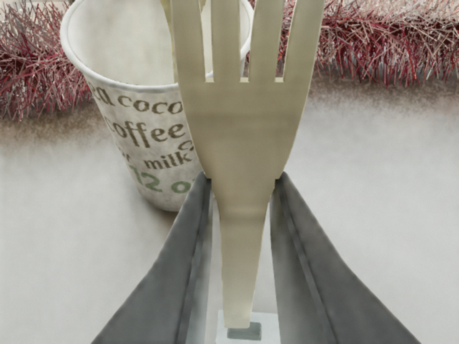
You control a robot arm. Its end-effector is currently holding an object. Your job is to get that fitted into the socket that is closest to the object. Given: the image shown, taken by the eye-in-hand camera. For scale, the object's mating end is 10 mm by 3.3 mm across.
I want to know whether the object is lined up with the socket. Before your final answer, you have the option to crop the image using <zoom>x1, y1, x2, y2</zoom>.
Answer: <zoom>200, 244, 300, 344</zoom>
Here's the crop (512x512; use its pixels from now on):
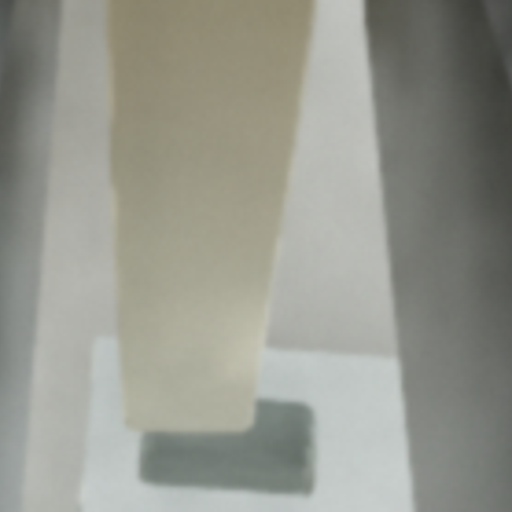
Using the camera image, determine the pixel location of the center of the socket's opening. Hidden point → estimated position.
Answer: (228, 442)
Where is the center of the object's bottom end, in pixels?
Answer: (187, 411)
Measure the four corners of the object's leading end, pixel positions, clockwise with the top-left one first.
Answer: (124, 390), (251, 390), (252, 432), (123, 432)
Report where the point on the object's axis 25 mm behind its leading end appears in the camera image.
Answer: (192, 297)
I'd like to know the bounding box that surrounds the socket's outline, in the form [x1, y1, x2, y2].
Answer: [137, 389, 317, 496]
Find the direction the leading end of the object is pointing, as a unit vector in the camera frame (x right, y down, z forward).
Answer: [0.00, 0.58, 0.82]
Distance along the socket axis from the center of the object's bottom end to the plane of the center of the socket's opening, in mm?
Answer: 20.3 mm
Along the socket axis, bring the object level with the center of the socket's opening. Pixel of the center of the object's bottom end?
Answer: (184, 494)
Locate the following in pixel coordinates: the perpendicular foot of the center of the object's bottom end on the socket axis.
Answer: (235, 355)
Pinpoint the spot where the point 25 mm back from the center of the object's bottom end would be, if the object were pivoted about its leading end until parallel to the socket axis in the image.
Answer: (193, 285)
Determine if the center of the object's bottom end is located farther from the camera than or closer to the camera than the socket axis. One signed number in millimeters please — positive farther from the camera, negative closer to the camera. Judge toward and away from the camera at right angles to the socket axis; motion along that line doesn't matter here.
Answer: -4.5
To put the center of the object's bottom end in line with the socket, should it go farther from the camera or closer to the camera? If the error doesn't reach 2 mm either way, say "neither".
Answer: farther
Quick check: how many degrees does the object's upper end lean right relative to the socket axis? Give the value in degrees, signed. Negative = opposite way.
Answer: 0
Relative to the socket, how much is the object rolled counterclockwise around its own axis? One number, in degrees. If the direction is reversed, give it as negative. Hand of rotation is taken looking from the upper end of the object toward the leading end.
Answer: 4
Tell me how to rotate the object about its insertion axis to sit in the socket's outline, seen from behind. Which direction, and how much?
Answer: Clockwise, 4 degrees
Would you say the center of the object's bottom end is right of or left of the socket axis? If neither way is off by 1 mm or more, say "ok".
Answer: left
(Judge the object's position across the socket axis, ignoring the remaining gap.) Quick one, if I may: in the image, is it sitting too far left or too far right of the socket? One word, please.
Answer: left
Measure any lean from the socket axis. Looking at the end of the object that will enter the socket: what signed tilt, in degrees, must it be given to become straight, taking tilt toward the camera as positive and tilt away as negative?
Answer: 2°
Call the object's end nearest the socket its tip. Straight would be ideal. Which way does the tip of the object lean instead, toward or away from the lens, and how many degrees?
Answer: Away from the lens, 2°
